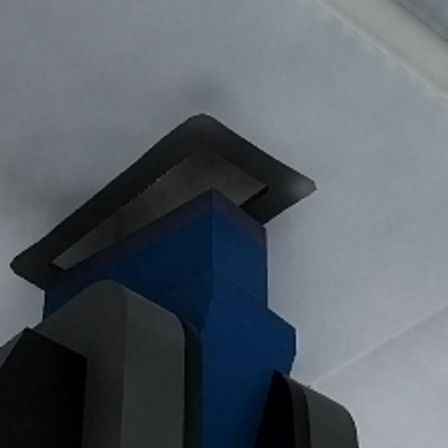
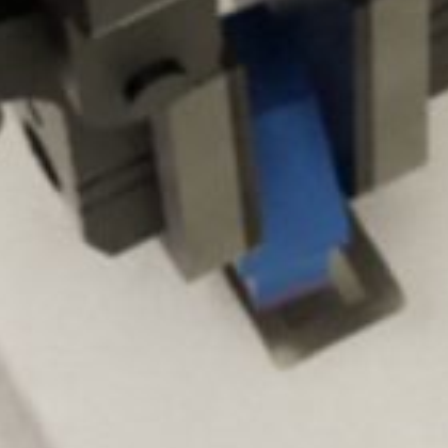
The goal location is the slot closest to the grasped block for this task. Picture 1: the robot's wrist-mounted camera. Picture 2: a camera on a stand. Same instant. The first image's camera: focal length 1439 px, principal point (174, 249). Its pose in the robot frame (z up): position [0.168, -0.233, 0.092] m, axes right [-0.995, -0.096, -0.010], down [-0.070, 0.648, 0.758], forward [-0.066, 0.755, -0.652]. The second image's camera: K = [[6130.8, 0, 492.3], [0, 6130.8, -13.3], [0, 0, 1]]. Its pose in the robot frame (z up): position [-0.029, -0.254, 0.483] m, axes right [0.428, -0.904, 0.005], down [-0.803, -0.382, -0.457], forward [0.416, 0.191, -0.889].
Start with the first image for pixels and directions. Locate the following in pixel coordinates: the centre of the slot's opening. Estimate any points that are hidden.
(154, 229)
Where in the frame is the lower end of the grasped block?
(153, 255)
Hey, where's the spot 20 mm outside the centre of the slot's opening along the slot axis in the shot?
(149, 438)
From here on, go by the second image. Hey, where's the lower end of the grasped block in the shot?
(255, 207)
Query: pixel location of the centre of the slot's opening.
(276, 221)
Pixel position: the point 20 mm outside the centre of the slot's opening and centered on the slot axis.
(270, 117)
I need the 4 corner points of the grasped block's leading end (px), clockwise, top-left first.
(181, 130), (253, 104), (330, 285), (257, 312)
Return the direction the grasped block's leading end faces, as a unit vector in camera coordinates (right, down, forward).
[0.01, 0.48, 0.88]
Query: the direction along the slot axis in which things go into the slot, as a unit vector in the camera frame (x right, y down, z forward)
[-0.01, 0.46, 0.89]
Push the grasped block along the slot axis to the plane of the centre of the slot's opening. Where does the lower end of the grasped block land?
(255, 213)
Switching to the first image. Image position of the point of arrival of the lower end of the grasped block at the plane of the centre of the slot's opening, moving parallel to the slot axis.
(153, 244)
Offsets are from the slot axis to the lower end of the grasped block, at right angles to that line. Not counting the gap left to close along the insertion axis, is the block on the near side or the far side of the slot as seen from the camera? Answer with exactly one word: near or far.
far
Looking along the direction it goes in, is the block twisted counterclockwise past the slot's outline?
No.
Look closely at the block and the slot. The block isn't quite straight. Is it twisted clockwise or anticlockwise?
clockwise
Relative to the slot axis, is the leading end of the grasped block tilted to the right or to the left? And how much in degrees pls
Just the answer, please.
Right, 1.0°
